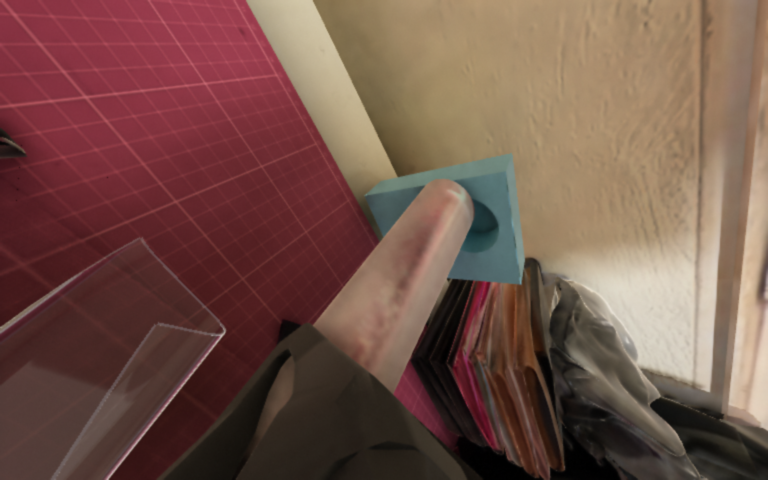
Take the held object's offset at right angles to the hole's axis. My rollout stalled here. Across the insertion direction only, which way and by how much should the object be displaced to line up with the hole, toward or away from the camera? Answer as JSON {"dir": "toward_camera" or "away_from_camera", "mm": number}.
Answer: {"dir": "away_from_camera", "mm": 9.4}
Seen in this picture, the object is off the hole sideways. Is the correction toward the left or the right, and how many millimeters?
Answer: Toward the right, 18.7 mm
